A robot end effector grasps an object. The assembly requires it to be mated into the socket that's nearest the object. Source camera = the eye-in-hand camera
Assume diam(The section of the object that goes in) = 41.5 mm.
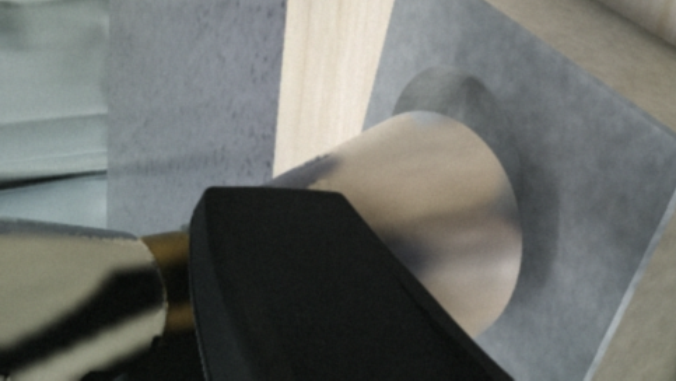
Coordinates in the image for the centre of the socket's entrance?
(446, 173)
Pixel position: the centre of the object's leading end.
(423, 228)
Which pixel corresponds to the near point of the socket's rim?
(518, 157)
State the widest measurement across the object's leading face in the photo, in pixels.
237 px
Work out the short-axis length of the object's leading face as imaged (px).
179 px
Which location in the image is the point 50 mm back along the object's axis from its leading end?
(172, 285)
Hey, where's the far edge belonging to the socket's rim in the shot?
(388, 185)
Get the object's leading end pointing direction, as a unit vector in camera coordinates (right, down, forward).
[0.61, -0.04, 0.79]
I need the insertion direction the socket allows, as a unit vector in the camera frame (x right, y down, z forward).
[0.78, -0.08, 0.62]
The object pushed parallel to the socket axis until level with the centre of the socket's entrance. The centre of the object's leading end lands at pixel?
(488, 214)
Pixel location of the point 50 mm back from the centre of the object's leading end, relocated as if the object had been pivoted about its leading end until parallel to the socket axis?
(132, 287)
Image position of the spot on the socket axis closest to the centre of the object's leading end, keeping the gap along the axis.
(382, 183)
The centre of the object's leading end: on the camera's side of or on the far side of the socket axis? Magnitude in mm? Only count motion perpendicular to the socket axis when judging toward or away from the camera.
camera's side, 11 mm
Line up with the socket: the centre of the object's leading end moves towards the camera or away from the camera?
away
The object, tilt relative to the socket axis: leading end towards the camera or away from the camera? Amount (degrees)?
away, 14°
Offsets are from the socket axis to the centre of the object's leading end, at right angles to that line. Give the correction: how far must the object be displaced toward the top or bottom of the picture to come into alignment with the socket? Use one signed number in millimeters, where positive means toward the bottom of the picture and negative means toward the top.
-9 mm
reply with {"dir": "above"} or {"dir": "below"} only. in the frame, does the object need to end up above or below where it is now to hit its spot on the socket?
{"dir": "above"}
